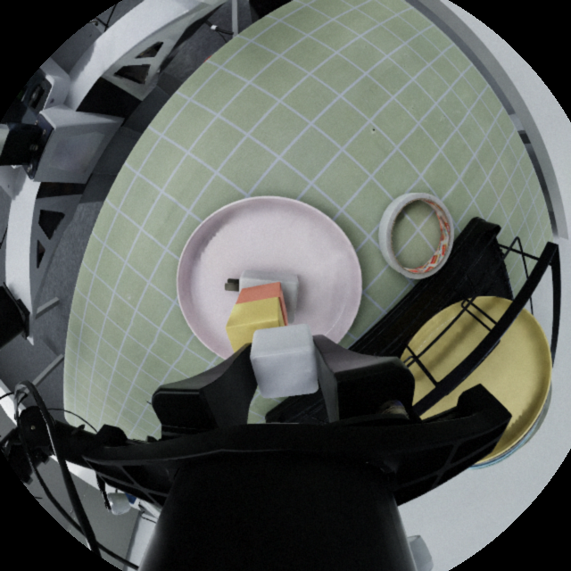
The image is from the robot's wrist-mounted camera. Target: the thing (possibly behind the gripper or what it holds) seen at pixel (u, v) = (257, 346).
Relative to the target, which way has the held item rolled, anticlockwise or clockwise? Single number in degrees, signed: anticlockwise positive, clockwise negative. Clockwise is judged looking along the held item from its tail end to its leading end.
-3

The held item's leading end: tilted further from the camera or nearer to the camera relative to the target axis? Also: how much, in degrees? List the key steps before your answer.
If it were straight, the held item would be seen about 36° from end-on
It's seen about 37° from end-on
Its tail end leans 37 - 36 = 1° further from the camera, so its leading end points nearer to the camera
Final answer: Nearer, 1°

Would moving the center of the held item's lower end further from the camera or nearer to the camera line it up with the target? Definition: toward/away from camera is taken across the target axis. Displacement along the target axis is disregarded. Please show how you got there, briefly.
Leading end at x=285, y=347, target at x=257, y=346
Gap along the axis ≈ 2.1 mm
Pushed straight on, it lands at x=284, y=345
Its miss has a component of 1.7 px nearer to the camera
Scale that way ≈ 1.27 px/mm
Offset = 1.7 / 1.27 = 1.3 mm
Final answer: Further
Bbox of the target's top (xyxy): [224, 318, 288, 369]
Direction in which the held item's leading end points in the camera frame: [-0.03, -0.36, 0.93]
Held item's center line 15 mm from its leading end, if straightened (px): x=285, y=363
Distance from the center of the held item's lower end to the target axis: 17.3 mm
